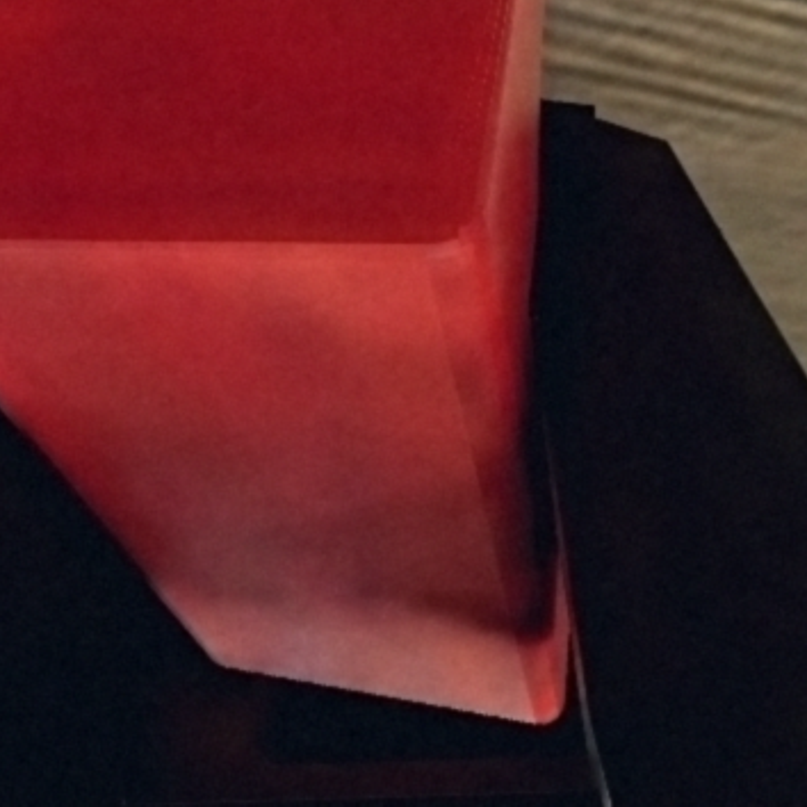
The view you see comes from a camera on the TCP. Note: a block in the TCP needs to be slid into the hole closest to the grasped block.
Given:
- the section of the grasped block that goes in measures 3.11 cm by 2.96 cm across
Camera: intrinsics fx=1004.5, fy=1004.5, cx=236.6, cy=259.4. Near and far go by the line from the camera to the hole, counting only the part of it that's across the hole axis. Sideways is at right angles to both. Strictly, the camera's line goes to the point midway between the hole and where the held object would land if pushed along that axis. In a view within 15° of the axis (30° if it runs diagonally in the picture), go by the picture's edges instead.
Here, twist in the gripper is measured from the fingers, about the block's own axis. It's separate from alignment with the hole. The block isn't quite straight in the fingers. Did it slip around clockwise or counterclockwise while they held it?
It slipped around clockwise, 13 degrees.

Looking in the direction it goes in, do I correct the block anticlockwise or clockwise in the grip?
anticlockwise

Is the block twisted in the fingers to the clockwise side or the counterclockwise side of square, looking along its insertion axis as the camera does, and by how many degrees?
the clockwise side, 13 degrees

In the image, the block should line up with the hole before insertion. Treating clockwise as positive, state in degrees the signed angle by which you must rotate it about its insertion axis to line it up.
-13°

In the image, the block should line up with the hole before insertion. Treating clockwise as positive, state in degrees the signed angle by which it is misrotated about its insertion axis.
+13°

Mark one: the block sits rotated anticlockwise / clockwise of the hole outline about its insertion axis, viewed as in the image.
clockwise

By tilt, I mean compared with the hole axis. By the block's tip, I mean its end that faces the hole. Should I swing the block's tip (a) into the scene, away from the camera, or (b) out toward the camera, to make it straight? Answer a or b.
a

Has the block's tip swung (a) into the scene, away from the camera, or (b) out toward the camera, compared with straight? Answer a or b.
b

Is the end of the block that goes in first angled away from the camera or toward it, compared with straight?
toward

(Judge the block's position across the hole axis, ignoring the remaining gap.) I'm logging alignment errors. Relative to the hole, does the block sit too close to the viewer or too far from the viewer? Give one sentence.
It sits too far from the viewer.
